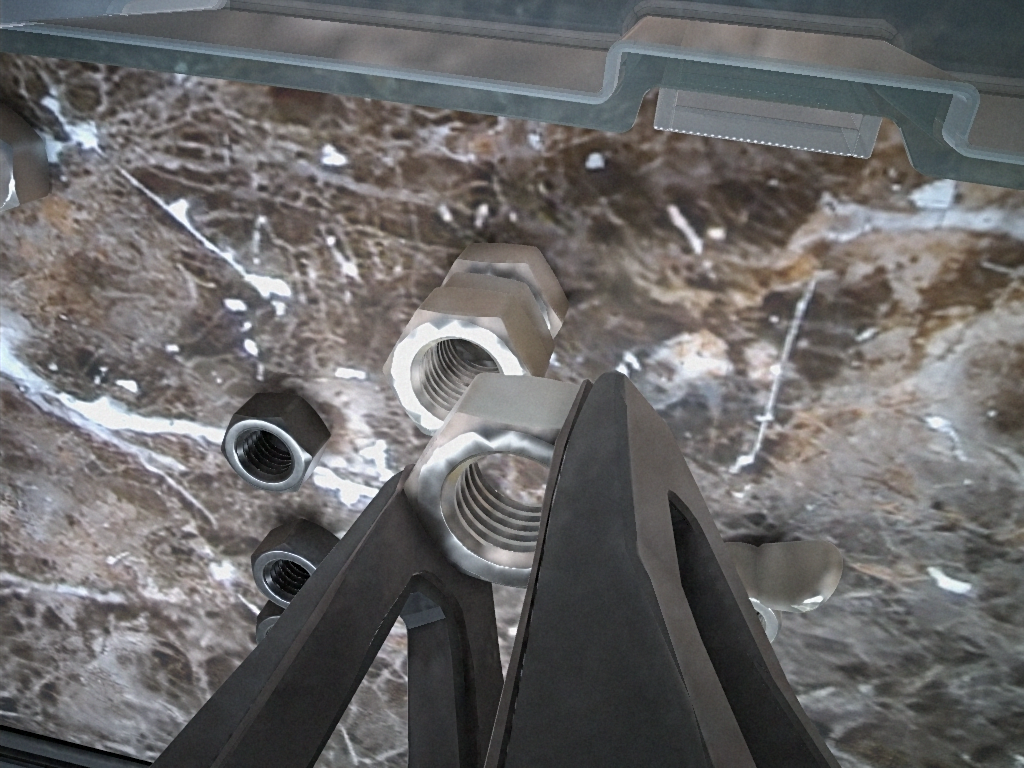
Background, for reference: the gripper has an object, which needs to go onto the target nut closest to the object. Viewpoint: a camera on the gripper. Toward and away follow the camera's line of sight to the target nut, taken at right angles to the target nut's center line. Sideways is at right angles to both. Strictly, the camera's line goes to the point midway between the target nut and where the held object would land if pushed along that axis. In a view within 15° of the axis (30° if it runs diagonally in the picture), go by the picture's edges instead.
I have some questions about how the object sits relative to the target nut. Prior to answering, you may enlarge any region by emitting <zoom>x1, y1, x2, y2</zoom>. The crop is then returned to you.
<zoom>250, 130, 830, 710</zoom>
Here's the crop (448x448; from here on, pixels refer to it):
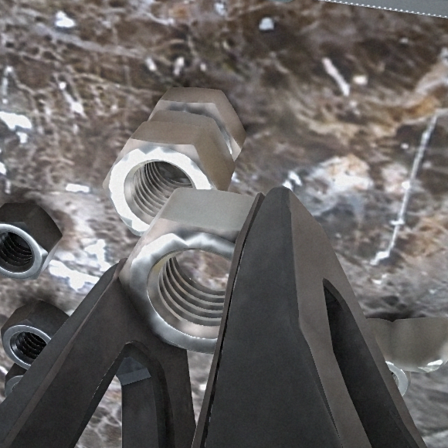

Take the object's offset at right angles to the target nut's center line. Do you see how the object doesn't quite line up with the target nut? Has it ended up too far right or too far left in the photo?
It's ended up too far right.
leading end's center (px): [216, 250]
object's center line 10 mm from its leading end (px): [203, 286]
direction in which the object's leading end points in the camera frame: [0.22, -0.46, 0.86]
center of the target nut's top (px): [160, 194]
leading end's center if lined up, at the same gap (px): [123, 257]

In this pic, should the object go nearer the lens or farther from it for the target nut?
Farther
